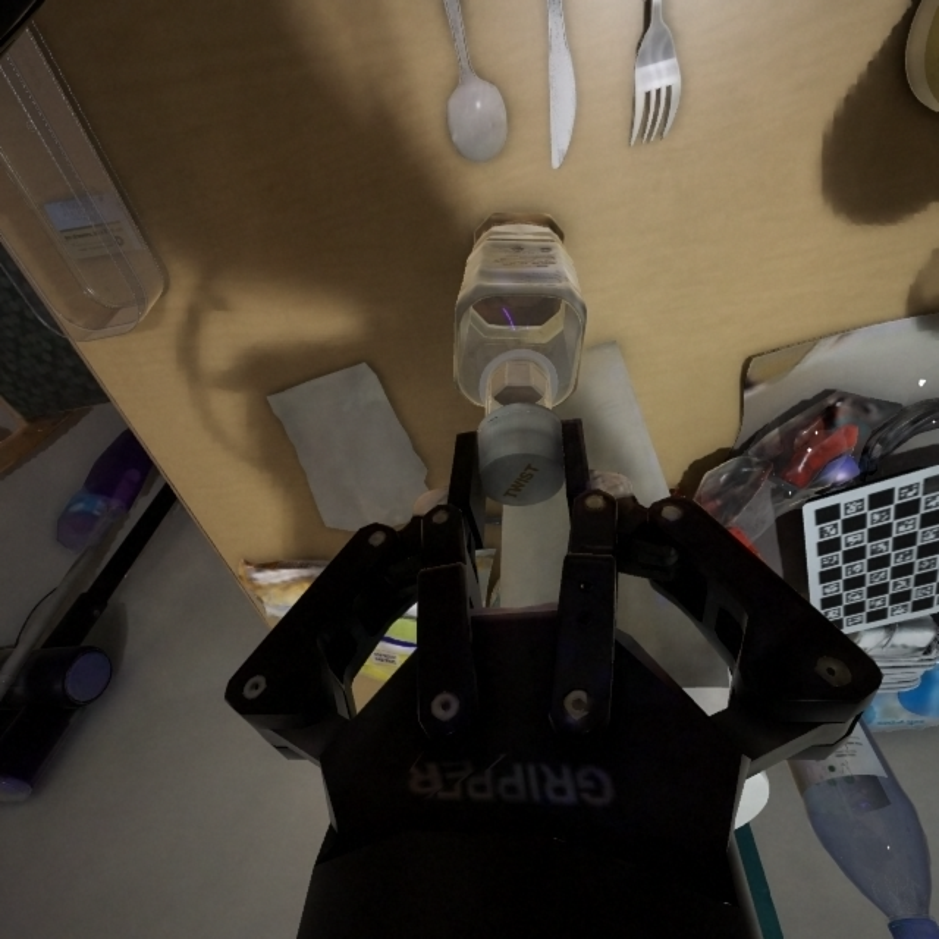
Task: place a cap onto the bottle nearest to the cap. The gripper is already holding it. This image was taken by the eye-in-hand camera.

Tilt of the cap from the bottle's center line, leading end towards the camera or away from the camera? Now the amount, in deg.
14° towards
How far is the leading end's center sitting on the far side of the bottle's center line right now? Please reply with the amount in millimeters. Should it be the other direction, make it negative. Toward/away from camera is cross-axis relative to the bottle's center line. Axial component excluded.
2.4
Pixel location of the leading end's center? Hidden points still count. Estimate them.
[519, 434]
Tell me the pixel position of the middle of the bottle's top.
[518, 412]
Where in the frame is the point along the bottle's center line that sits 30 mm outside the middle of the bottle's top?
[518, 459]
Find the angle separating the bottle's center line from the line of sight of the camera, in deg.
30
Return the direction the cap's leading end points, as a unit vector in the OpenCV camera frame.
[0.03, -0.77, 0.64]
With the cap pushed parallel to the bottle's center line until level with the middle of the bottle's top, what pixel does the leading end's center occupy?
[519, 418]
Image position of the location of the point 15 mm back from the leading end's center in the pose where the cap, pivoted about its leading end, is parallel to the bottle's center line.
[519, 458]
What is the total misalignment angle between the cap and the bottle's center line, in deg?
14
